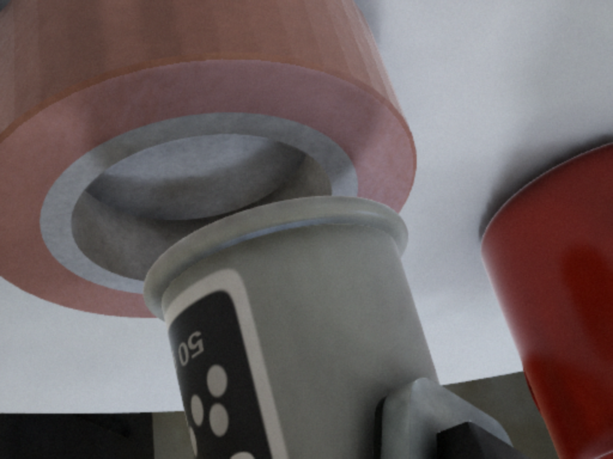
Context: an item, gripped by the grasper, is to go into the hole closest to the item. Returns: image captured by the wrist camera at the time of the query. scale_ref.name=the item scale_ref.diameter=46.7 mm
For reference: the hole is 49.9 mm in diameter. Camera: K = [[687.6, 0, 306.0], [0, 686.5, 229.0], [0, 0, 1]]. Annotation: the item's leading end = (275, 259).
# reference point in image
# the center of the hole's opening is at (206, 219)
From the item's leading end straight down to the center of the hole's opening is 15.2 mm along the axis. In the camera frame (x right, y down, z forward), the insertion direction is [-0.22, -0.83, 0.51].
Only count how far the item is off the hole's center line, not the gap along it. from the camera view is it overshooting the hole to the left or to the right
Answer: to the right
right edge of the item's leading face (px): (400, 229)
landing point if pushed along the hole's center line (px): (259, 190)
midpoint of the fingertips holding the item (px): (329, 442)
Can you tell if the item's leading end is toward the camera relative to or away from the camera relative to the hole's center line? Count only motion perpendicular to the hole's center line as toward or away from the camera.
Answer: toward
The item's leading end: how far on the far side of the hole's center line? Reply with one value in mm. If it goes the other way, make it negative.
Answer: -6.4
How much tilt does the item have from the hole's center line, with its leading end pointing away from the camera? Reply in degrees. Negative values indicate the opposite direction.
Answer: -6
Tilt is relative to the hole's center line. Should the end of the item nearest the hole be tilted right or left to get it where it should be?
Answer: right
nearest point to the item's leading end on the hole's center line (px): (219, 288)
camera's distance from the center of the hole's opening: 13.4 cm
